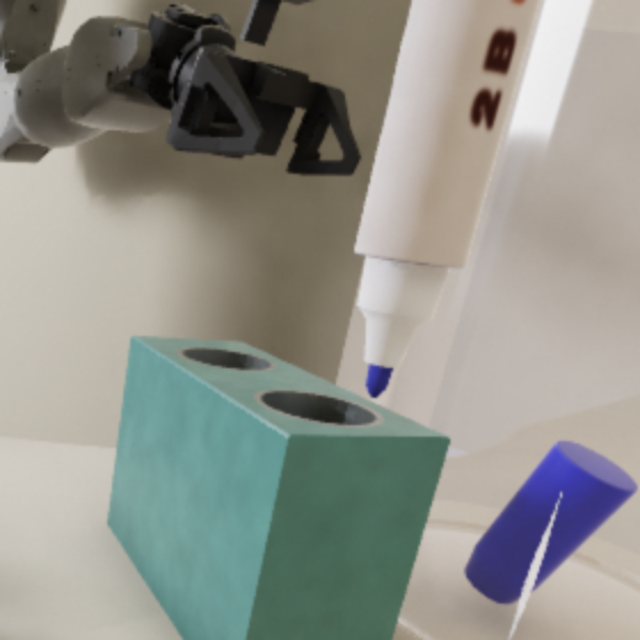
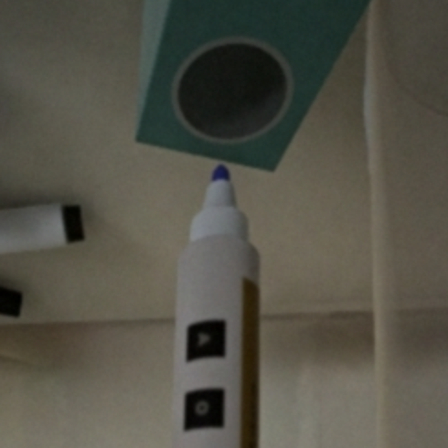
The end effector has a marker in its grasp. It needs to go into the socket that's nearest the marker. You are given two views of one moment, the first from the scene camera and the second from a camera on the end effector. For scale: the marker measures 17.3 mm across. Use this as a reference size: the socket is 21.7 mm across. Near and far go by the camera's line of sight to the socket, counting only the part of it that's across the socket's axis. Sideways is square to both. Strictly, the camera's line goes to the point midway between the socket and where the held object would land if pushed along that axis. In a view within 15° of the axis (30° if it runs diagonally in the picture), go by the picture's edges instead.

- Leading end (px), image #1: (373, 397)
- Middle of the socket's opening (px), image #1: (317, 407)
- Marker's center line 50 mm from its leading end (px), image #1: (453, 80)
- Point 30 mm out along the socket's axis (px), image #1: (353, 245)
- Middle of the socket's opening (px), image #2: (231, 95)
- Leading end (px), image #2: (221, 165)
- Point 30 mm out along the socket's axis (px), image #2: (227, 226)
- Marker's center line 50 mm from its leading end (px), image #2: (216, 378)
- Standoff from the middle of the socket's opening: 6 mm
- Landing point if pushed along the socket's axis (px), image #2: (221, 144)
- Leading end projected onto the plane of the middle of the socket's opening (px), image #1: (365, 427)
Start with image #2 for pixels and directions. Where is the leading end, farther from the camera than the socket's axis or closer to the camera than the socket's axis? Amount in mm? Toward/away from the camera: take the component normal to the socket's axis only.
Farther, 12 mm
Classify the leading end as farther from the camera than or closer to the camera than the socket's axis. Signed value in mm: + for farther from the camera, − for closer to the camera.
12
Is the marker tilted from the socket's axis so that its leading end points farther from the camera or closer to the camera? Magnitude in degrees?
0°
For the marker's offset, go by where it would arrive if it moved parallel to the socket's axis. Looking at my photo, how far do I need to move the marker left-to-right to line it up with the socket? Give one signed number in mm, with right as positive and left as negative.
+2 mm
